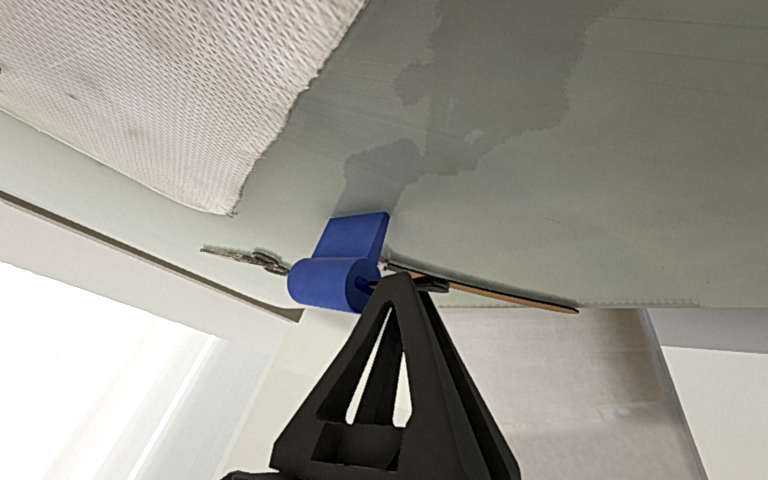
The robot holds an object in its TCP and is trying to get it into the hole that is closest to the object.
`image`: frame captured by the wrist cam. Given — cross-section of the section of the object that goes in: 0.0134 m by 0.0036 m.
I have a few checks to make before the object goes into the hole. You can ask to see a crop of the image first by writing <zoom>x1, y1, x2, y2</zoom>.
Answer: <zoom>320, 210, 480, 370</zoom>
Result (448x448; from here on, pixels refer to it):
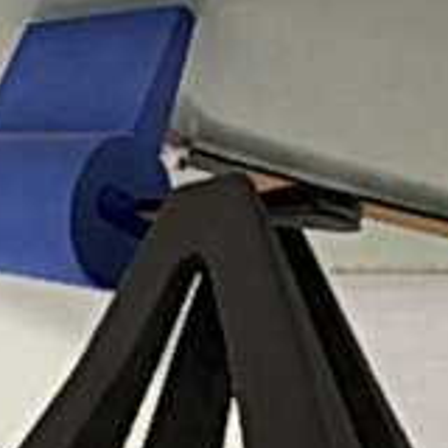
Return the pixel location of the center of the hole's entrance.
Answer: (125, 212)
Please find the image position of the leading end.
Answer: (151, 213)
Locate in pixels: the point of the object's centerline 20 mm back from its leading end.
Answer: (242, 211)
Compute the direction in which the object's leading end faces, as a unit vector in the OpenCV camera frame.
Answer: [-0.79, 0.12, 0.60]
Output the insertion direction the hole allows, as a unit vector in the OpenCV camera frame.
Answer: [-0.78, 0.04, 0.62]
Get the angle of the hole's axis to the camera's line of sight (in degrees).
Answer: 48
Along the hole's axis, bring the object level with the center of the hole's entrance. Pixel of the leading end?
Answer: (143, 212)
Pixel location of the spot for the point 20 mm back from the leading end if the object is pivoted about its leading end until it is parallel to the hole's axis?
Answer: (241, 220)
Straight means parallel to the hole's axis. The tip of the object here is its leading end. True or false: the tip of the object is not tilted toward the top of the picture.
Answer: True
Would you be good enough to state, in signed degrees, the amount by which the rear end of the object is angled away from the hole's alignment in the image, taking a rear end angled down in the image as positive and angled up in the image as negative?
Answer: -5°
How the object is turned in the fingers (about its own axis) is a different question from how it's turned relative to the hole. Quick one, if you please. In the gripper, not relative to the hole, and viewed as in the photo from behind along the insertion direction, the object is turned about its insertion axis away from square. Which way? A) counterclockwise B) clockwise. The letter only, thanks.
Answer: A
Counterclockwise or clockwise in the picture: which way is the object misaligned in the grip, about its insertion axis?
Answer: counterclockwise
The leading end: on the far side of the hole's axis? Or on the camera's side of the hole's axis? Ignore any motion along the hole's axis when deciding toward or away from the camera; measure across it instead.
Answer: Far side
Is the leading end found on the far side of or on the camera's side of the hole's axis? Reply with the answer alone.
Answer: Far side
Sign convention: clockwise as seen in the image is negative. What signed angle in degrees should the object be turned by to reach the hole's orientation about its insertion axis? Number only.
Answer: -7
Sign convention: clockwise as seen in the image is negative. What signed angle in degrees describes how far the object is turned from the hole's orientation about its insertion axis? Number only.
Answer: 7
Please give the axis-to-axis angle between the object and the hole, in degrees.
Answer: 5
